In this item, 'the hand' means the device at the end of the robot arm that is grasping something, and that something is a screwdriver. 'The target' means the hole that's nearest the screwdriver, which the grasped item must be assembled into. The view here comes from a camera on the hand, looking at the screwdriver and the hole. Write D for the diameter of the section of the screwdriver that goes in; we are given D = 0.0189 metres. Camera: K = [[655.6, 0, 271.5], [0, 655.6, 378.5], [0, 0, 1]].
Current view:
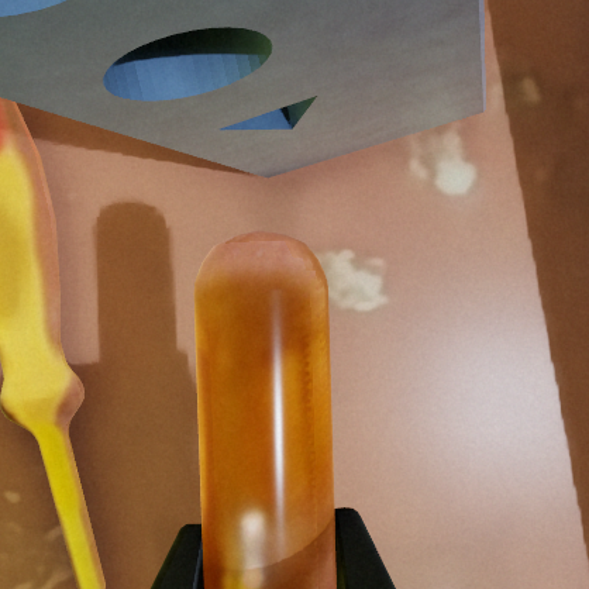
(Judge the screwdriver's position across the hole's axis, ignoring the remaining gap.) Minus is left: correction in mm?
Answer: -4.2 mm

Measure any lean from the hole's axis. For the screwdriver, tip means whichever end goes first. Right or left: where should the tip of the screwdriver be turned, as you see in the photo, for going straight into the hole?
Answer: left

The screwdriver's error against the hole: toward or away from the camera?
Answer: Away
